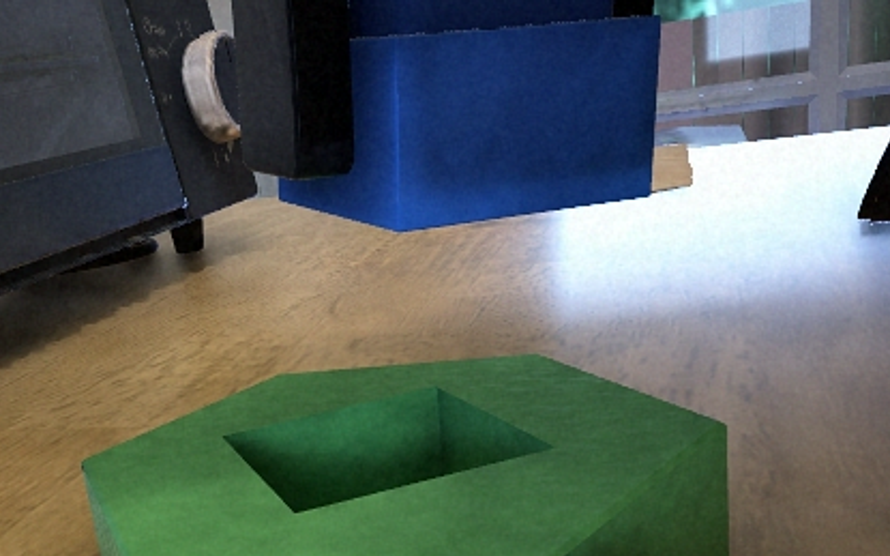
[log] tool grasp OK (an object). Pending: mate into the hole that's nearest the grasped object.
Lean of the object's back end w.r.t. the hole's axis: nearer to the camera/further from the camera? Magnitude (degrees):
Nearer, 1.2 degrees

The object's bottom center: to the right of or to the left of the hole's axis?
Right

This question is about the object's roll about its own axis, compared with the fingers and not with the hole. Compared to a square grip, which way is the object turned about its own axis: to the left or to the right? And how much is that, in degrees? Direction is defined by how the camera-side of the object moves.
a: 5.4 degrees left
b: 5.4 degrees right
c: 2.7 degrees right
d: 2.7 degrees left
b

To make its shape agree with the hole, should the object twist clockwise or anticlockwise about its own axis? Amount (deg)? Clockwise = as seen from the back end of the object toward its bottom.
Clockwise, 5.2 degrees

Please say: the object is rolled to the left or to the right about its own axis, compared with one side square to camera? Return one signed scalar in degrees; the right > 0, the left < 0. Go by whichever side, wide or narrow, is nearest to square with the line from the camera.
31.6

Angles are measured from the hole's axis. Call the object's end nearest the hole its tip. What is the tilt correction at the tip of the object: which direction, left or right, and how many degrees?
Right, 5.0°

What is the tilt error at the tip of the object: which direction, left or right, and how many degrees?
Left, 5.0°

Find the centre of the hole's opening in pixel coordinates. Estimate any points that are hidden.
(374, 441)

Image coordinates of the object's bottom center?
(451, 199)

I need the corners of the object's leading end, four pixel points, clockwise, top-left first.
(277, 201), (491, 173), (652, 197), (398, 233)

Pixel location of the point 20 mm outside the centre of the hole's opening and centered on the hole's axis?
(356, 292)

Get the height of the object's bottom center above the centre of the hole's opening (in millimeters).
29.8 mm

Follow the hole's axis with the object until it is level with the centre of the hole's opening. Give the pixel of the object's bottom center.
(472, 430)

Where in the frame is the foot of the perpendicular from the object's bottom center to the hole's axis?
(347, 214)

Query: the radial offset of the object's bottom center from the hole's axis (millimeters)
12.6 mm
